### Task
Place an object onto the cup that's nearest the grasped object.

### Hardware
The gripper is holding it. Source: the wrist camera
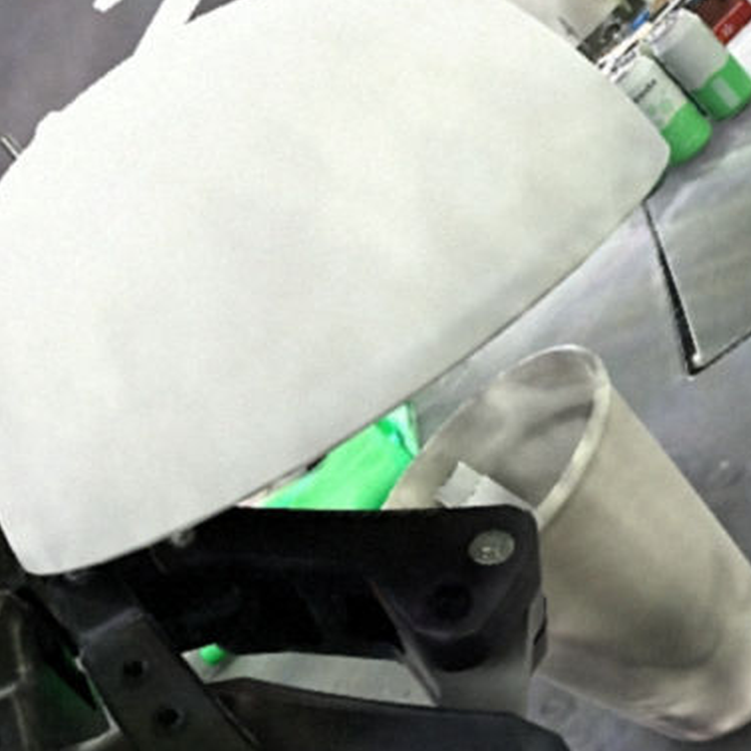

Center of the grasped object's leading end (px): (341, 349)
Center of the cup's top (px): (474, 464)
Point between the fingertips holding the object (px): (28, 516)
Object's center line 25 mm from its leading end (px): (283, 261)
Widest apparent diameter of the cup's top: 325 px
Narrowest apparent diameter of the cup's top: 133 px
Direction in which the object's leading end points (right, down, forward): [0.55, 0.83, -0.06]
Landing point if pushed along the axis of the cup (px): (493, 485)
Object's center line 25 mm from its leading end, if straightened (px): (263, 277)
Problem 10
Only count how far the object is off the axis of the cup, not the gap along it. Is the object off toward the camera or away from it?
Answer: toward
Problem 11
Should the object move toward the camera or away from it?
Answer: away
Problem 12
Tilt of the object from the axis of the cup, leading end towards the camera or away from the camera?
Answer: Towards
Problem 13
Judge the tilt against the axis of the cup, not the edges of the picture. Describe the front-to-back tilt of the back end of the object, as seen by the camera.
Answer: Leaning away from the camera
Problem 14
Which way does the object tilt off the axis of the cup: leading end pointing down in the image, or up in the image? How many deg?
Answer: 14° down
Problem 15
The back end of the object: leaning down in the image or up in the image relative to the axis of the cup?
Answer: Up
